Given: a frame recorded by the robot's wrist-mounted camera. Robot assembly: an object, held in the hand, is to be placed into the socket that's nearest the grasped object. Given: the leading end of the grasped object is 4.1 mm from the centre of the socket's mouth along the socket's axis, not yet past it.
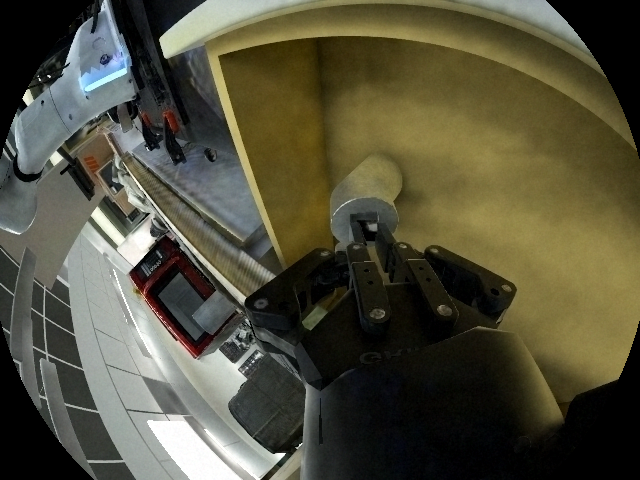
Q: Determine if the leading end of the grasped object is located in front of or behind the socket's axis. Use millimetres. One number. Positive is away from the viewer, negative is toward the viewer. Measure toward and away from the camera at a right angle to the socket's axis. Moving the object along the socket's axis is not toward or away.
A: 1.8
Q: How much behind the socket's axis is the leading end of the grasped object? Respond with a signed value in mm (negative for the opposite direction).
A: 1.8
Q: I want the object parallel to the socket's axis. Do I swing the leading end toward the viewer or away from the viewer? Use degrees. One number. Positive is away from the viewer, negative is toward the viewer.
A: -4
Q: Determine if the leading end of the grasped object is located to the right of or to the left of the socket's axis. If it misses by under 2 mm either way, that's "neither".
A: neither
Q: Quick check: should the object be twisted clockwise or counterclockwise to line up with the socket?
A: counterclockwise
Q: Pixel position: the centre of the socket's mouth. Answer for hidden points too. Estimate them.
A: x=365, y=225
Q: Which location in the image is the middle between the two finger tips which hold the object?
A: x=366, y=234
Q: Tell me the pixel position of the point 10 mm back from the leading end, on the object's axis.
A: x=368, y=238
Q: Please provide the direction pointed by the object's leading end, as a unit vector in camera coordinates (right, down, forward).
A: [0.05, -0.67, 0.74]
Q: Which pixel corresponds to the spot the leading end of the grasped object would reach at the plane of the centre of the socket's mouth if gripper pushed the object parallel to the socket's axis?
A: x=366, y=226
